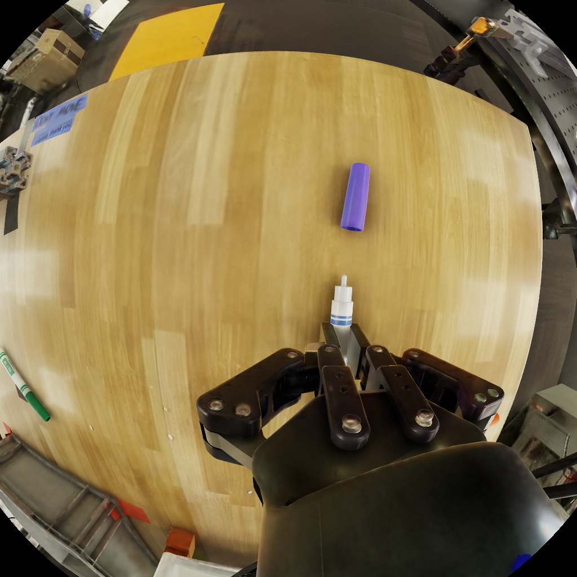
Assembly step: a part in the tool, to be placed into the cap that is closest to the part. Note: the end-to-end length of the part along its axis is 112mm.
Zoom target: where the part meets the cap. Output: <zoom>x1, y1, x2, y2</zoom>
<zoom>280, 200, 420, 340</zoom>
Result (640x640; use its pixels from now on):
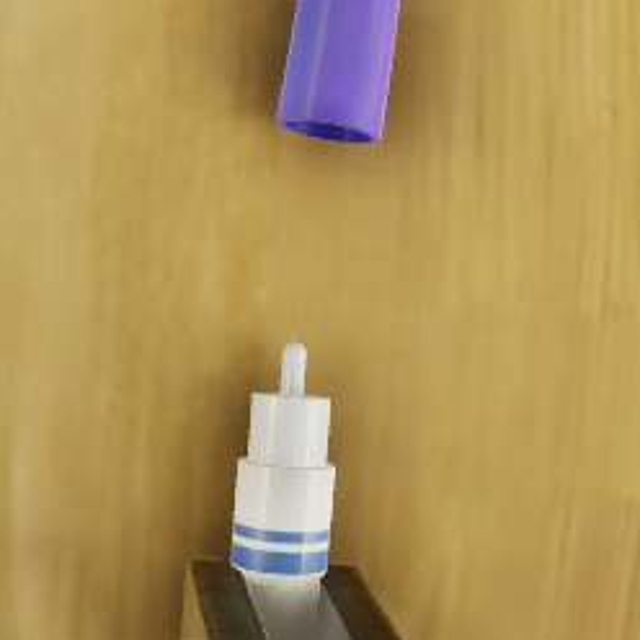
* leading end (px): [295, 342]
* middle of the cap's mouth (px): [328, 131]
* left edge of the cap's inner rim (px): [283, 123]
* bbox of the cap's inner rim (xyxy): [284, 120, 372, 142]
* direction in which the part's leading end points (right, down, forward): [0.05, -1.00, -0.08]
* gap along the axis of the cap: 30 mm
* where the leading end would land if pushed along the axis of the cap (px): [332, 135]
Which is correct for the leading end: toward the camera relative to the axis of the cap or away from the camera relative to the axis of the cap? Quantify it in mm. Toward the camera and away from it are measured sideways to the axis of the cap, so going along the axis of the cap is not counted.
away, 3 mm
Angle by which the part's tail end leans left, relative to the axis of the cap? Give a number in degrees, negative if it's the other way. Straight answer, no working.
-8
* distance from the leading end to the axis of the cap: 3 mm
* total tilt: 8°
